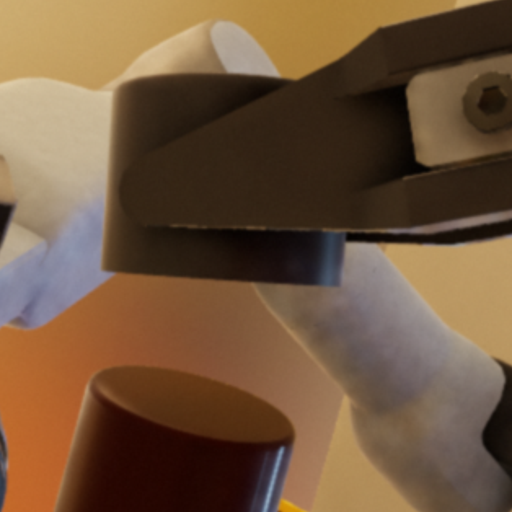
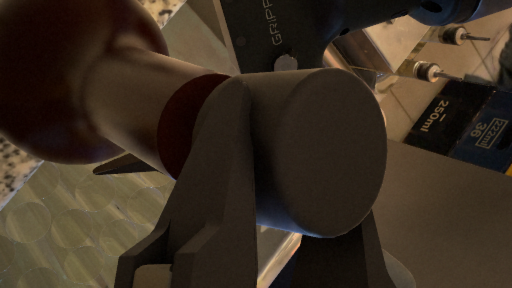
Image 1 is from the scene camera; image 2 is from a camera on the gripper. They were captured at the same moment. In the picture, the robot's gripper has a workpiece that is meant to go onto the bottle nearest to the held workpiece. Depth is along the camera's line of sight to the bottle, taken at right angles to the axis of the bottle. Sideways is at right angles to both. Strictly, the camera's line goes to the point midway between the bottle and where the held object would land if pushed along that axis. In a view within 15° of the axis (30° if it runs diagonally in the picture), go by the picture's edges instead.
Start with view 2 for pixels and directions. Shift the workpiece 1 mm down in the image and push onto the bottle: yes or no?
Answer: No. Swing the workpiece's back end 13° down in the image and 6° closer to the camera, pivoting on its leading end. Then make that move, and slide it straight on.
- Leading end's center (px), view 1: (220, 278)
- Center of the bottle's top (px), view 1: (193, 400)
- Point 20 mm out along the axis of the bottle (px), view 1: (231, 254)
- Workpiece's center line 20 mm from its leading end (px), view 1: (230, 123)
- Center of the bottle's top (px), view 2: (214, 133)
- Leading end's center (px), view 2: (251, 147)
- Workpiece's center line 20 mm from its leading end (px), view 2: (322, 152)
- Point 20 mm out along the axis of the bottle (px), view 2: (259, 153)
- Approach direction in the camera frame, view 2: [-0.51, -0.22, 0.83]
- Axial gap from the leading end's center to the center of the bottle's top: 17 mm
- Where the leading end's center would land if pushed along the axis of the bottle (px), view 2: (215, 131)
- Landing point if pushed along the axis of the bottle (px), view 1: (189, 399)
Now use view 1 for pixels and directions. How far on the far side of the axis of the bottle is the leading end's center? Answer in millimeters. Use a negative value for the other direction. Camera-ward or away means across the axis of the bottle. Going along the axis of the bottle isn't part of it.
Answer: 0
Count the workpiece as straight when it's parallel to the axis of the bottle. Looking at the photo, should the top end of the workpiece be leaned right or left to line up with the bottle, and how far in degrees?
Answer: Right, 11°
